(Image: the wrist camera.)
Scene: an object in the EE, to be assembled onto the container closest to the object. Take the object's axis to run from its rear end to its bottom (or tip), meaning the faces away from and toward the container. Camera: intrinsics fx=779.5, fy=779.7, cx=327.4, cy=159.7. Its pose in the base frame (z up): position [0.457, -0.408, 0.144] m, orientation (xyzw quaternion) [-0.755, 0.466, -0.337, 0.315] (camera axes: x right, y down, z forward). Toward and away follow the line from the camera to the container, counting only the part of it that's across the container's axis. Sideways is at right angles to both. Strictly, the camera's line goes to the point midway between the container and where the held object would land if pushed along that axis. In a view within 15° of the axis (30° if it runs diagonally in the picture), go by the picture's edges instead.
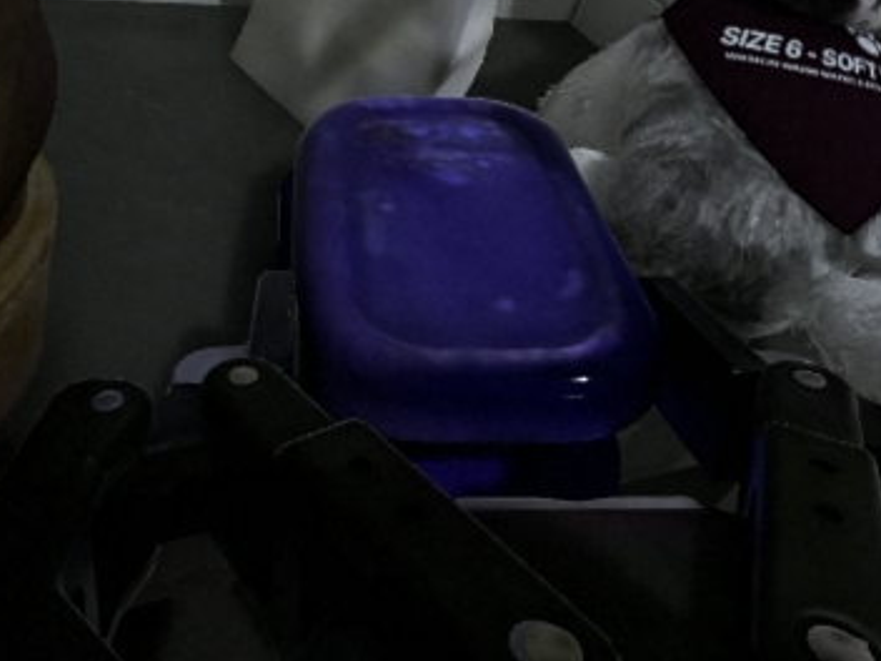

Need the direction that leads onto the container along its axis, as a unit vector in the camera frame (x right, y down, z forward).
[-0.21, 0.79, 0.58]
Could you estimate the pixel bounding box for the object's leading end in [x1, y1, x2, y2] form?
[288, 121, 660, 442]
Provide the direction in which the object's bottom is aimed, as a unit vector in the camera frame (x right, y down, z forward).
[-0.02, 0.84, 0.54]
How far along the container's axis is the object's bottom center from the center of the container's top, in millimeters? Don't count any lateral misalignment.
14.8 mm
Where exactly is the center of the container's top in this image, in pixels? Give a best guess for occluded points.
[429, 299]
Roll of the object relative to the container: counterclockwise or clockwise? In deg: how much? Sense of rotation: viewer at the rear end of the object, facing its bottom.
Clockwise, 1 degree
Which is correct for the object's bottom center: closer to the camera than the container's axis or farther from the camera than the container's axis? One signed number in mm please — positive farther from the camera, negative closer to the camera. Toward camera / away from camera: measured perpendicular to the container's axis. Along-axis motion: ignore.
4.6
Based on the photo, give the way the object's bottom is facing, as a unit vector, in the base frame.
[0.01, -0.20, -0.98]
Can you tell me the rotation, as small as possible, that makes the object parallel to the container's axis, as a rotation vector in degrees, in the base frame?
[12, 1, 0]
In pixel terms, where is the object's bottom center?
[448, 240]
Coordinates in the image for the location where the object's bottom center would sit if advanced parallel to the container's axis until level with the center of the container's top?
[429, 285]
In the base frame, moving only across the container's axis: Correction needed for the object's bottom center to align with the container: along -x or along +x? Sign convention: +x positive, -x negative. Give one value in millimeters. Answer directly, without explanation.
-4.7
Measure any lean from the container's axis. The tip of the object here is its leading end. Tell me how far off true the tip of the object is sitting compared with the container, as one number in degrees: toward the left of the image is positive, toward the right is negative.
-12°
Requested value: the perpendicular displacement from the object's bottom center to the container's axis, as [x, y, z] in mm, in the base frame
[-4.7, -1.1, 0.0]
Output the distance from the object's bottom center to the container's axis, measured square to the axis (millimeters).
4.8 mm
